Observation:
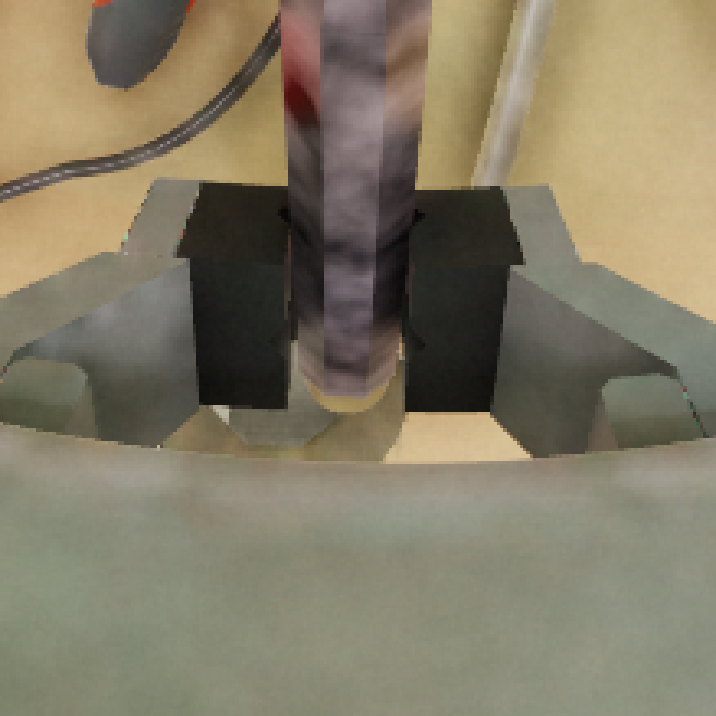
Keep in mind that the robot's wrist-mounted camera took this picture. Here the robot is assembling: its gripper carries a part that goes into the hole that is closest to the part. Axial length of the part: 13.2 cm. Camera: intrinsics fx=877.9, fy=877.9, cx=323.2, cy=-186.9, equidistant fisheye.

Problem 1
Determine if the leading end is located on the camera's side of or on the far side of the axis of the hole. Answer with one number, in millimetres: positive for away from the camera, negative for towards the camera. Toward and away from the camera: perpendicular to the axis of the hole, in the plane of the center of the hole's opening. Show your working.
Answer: Leading end at x=347, y=381, hole at x=277, y=389
Gap along the axis ≈ 4.6 mm
Pushed straight in, it lands at x=346, y=395
Its miss has a component of 9.8 px towards the camera
Scale that way ≈ 6.79 px/mm
Offset = 9.8 / 6.79 = 1.4 mm
Answer: -1.4
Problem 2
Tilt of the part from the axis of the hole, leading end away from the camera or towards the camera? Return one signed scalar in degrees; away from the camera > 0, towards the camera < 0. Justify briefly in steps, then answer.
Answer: Leading end at x=347, y=381
50 mm back along its center line: x=354, y=100
If it were straight, that would be at x=350, y=126
The difference has a component of 26.0 px away from the camera
At about 9.06 px/mm, that's 26.0 / 9.06 = 2.9 mm
Its rear end leans asin(2.9 / 50) = 3° that way, so its leading end points towards the camera
Answer: -3
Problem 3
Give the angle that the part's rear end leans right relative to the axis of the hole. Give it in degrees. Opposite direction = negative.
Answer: 1
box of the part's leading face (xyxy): [306, 347, 388, 415]
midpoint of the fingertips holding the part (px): x=351, y=236
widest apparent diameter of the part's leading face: 82 px
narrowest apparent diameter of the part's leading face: 68 px
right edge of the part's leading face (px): x=388, y=378
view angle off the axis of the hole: 24°
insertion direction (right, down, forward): [0.01, 0.88, 0.48]
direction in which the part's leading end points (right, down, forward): [0.01, 0.90, 0.43]
